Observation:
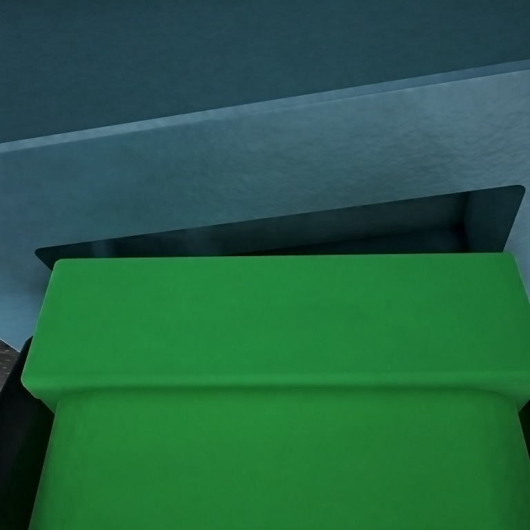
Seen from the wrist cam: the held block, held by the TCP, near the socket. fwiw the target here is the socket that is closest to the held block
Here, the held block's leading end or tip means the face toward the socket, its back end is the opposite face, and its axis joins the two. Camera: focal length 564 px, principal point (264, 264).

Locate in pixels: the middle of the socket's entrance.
(283, 280)
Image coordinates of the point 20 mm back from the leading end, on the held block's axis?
(283, 438)
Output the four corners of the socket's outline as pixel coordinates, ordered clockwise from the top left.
(29, 249), (528, 183), (483, 303), (125, 342)
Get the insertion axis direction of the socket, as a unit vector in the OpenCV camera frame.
[-0.04, -0.86, 0.50]
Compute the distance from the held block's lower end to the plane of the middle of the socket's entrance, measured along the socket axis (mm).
4.9
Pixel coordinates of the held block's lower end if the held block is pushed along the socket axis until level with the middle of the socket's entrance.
(281, 285)
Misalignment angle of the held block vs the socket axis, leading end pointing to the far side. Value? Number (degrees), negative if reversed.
5
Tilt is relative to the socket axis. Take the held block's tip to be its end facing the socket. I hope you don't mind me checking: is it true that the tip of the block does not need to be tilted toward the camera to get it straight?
No
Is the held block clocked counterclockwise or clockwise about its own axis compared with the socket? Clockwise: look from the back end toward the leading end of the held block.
Clockwise
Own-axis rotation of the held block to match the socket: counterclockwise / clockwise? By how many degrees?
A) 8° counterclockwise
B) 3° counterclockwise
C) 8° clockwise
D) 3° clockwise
A
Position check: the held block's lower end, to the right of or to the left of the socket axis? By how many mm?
0.5 mm left
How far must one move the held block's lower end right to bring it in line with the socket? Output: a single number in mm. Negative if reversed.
0.5
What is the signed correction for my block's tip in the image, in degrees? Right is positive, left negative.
-3°
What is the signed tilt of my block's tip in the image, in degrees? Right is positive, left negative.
3°
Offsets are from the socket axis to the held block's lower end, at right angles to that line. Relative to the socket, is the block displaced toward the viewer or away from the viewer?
Away from the viewer
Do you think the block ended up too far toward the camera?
No
